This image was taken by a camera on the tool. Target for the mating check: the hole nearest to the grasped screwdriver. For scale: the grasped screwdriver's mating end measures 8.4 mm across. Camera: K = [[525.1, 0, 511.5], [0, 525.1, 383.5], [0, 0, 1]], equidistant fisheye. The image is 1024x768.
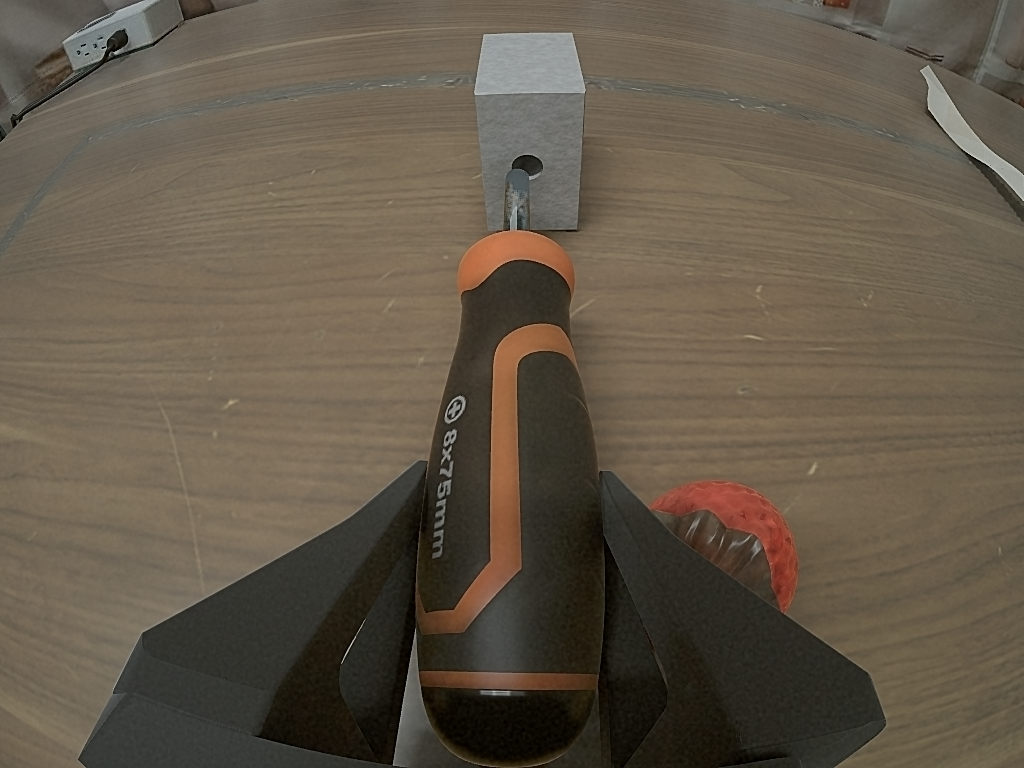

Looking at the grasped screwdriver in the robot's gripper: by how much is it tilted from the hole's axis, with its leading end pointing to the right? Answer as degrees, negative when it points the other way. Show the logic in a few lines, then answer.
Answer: Leading end at [517, 178]
50 mm back along its center line: [516, 274]
If it were straight, that would be at [516, 280]
The difference has a component of 0.2 px to the left
At about 3.52 px/mm, that's 0.2 / 3.52 = 0.1 mm
Its back end leans asin(0.1 / 50) = 0° that way
Final answer: 0
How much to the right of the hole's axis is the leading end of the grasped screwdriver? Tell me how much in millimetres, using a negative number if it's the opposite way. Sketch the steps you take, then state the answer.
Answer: Leading end at [517, 178], hole at [527, 167]
Gap along the axis ≈ 6.4 mm
Pushed straight in, it lands at [517, 167]
Its miss has a component of 9.7 px to the left
Scale that way ≈ 2.79 px/mm
Offset = 9.7 / 2.79 = 3.5 mm
Final answer: -3.5
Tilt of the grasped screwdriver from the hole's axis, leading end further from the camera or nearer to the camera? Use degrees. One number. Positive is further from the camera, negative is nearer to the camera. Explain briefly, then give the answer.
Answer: If it were straight, the grasped screwdriver would be seen about 36° from end-on
It's seen about 33° from end-on
Its back end leans 36 - 33 = 3° nearer to the camera, so its leading end points further from the camera
Final answer: 3
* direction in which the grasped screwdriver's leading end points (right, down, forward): [0.01, -0.82, 0.57]
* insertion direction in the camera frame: [0.01, -0.85, 0.52]
